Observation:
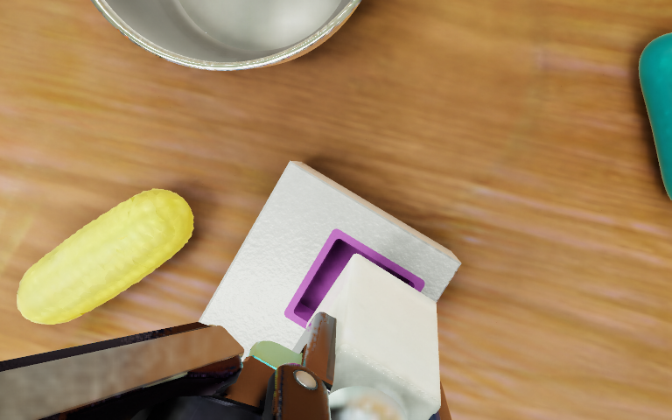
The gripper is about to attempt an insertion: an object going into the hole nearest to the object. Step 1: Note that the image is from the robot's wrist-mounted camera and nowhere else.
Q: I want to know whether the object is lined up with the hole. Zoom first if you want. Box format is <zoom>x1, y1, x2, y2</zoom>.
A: <zoom>300, 160, 560, 420</zoom>
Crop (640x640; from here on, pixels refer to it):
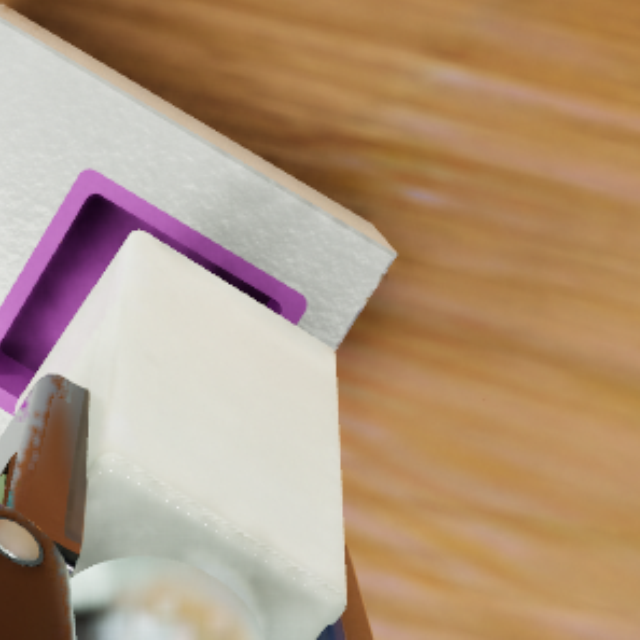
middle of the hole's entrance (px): (130, 341)
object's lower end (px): (172, 378)
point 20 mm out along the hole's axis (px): (122, 379)
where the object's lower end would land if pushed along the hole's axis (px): (175, 348)
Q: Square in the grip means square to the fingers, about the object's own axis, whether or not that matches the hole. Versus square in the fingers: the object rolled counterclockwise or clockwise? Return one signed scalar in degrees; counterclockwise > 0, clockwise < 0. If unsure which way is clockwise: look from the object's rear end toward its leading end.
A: -1
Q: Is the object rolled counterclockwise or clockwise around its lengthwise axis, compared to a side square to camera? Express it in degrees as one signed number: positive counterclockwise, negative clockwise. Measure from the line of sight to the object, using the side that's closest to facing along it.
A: -28
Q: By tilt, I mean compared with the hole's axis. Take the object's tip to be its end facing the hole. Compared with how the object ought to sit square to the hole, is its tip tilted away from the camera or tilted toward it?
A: Toward it
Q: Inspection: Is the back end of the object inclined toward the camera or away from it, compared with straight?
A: The back end is inclined 9° away from the camera.
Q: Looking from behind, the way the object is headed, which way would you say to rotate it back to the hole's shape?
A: Counterclockwise.
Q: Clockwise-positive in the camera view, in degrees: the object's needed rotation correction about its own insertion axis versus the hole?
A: -2°
